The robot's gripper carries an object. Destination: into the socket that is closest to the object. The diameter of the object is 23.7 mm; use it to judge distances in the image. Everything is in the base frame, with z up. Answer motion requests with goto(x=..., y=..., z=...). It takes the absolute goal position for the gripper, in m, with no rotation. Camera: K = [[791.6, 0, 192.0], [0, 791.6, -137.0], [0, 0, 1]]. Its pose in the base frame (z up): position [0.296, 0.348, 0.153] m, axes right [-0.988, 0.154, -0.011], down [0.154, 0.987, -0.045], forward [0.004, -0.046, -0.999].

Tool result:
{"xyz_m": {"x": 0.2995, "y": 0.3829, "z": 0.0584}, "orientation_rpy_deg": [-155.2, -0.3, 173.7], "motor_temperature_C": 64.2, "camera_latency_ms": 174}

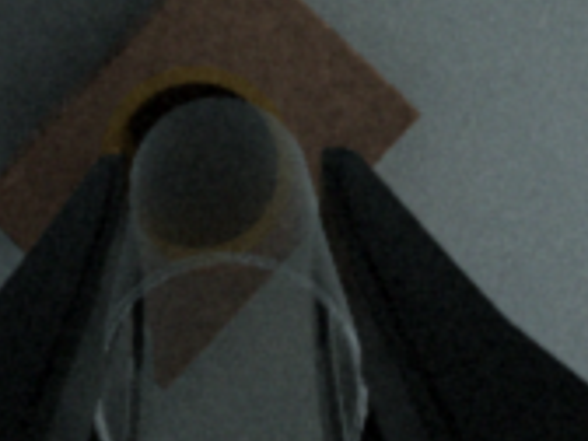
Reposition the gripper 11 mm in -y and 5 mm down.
goto(x=0.2995, y=0.3719, z=0.0534)
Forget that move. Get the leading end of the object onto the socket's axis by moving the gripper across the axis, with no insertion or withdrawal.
goto(x=0.3028, y=0.3840, z=0.0584)
